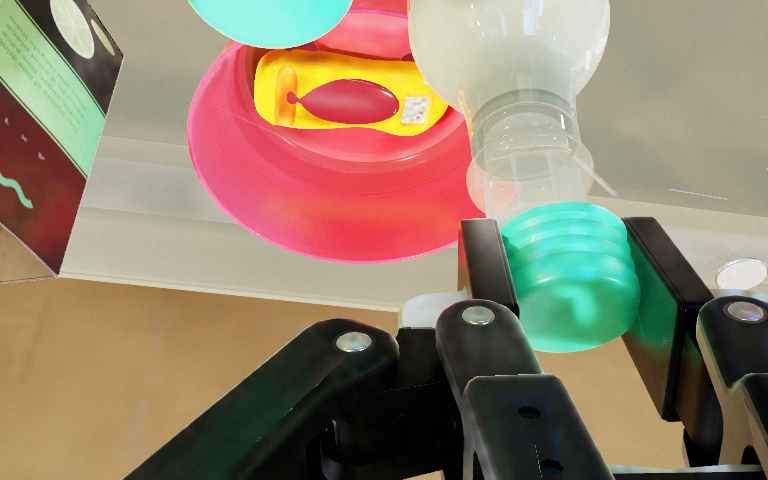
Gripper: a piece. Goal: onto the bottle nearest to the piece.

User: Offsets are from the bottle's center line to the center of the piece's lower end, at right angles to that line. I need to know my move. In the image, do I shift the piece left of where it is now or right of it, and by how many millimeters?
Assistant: Left of it, 3 mm

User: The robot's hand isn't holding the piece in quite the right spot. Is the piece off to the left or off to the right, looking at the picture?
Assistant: It's off to the right.

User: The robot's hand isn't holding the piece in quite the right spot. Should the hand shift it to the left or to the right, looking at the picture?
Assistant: It should shift it to the left.

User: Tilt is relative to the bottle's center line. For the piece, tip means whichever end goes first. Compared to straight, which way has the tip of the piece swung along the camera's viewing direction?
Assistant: Toward the camera

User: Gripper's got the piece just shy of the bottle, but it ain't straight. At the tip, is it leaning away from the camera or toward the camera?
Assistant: Toward
